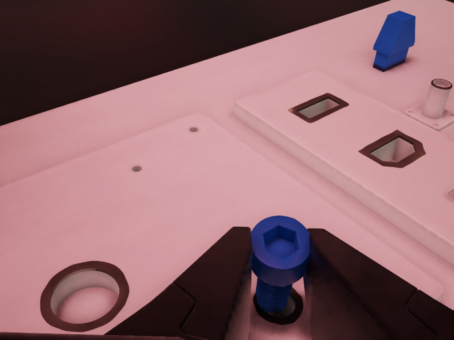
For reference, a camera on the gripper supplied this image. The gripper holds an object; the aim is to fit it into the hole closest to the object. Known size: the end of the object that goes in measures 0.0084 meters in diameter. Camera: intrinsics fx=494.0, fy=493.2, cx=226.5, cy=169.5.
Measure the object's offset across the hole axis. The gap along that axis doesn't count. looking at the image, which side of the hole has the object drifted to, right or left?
left
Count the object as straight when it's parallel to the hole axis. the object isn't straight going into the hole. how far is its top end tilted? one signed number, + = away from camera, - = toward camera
-14.1°
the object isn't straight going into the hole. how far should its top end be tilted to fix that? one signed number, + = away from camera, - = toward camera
+14.1°
